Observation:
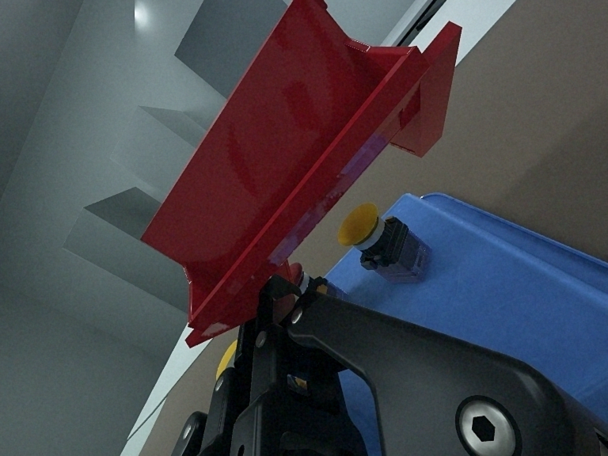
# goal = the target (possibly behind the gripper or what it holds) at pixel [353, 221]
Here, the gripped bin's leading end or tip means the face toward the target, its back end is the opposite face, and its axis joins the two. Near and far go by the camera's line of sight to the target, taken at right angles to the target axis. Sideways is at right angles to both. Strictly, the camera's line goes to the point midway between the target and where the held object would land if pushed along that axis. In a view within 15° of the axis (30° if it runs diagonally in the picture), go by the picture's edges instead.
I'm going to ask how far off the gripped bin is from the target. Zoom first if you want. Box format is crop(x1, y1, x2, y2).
crop(190, 10, 510, 330)
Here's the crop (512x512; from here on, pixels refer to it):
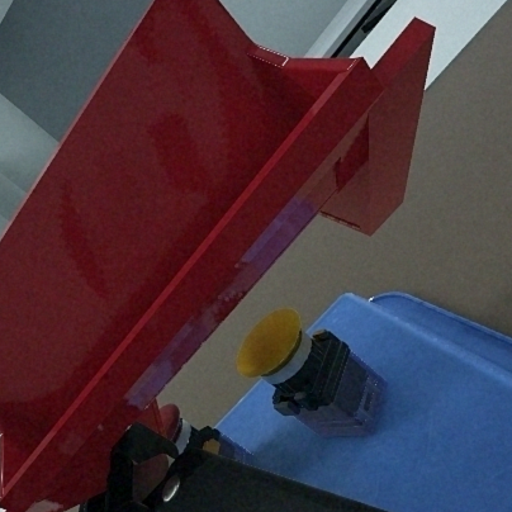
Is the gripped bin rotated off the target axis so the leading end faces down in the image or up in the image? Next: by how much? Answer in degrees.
2 degrees up
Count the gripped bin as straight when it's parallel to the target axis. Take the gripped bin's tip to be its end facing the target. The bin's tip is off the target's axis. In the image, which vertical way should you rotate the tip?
Down
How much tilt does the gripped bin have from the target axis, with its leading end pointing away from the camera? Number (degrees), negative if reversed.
13
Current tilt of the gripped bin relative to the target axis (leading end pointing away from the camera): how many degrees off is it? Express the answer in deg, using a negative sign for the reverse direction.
13
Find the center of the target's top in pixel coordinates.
(261, 337)
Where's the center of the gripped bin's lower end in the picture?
(201, 274)
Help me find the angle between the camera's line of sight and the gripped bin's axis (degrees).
66
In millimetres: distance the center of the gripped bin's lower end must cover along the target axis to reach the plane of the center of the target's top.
42 mm
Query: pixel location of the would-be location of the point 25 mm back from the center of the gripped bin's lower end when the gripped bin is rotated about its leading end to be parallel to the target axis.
(157, 238)
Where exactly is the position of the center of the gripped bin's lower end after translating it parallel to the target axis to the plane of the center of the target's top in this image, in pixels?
(267, 329)
